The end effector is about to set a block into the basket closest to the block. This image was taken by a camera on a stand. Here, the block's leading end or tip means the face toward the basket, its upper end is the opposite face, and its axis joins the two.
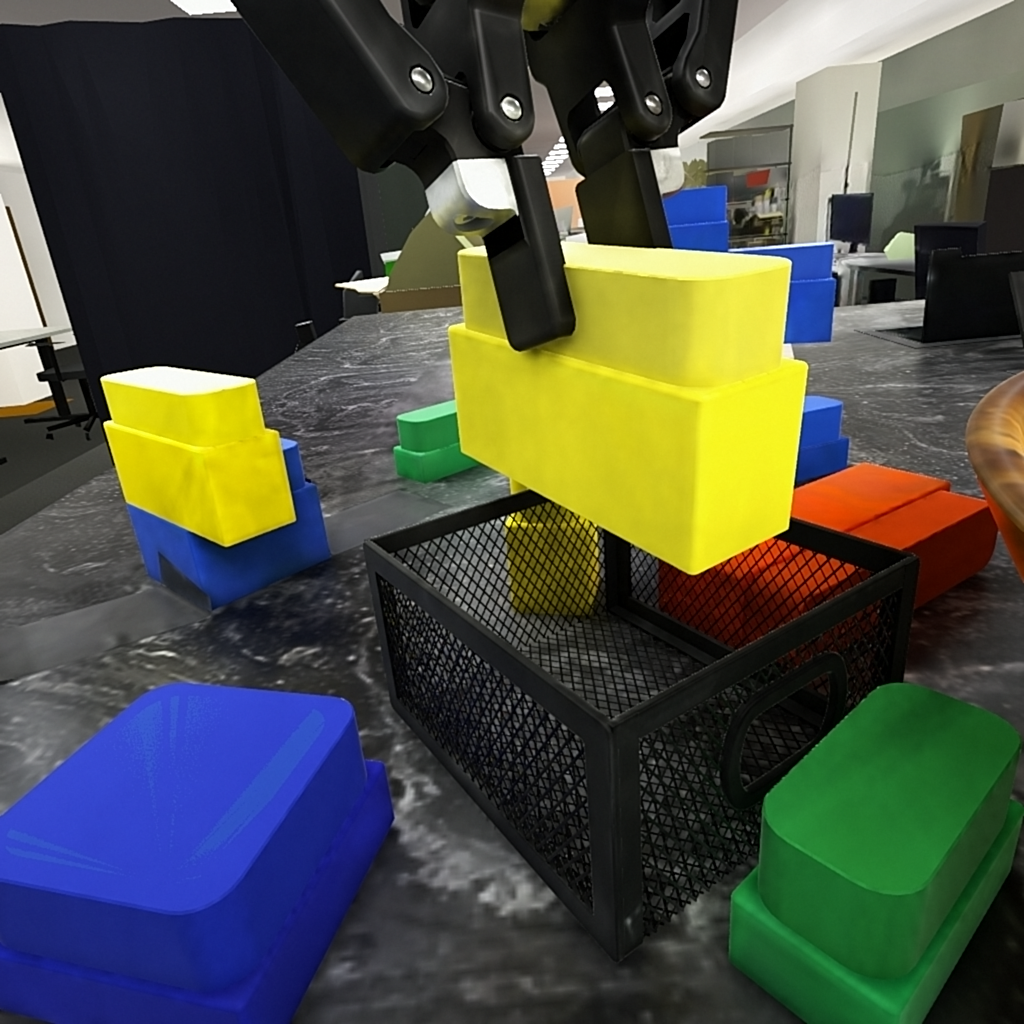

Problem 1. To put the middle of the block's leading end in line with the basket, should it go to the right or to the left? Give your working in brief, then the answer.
Leading end at (600, 484), basket at (613, 548)
Gap along the axis ≈ 16.6 mm
Pushed straight in, it lands at (602, 540)
Its miss has a component of 10.9 px to the left
Scale that way ≈ 3.72 px/mm
Offset = 10.9 / 3.72 = 2.9 mm
=> right
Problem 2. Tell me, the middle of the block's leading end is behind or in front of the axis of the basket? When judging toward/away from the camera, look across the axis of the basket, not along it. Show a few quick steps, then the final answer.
Leading end at (600, 484), basket at (613, 548)
Gap along the axis ≈ 16.6 mm
Pushed straight in, it lands at (602, 540)
Its miss has a component of 8.1 px away from the viewer
Scale that way ≈ 1.56 px/mm
Offset = 8.1 / 1.56 = 5.2 mm
=> behind
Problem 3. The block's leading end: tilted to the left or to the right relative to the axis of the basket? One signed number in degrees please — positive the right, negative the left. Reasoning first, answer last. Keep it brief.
Leading end at (600, 484)
50 mm back along its center line: (596, 289)
If it were straight, that would be at (592, 288)
The difference has a component of 4.2 px to the right
At about 4.26 px/mm, that's 4.2 / 4.26 = 1.0 mm
Its upper end leans asin(1.0 / 50) = 1° that way, so its leading end points to the left
=> -1
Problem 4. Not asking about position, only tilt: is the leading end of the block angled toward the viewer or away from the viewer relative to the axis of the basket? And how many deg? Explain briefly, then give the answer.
If it were straight, the block would be seen about 70° from end-on
It's seen about 65° from end-on
Its upper end leans 70 - 65 = 5° toward the viewer, so its leading end points away from the viewer
=> 5 degrees away
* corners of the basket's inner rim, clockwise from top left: (369, 540), (614, 463), (910, 558), (611, 723)
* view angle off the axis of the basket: 65 degrees
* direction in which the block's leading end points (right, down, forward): [0.07, 0.89, 0.45]
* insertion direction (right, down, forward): [0.08, 0.92, 0.37]
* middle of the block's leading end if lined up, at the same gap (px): (611, 490)
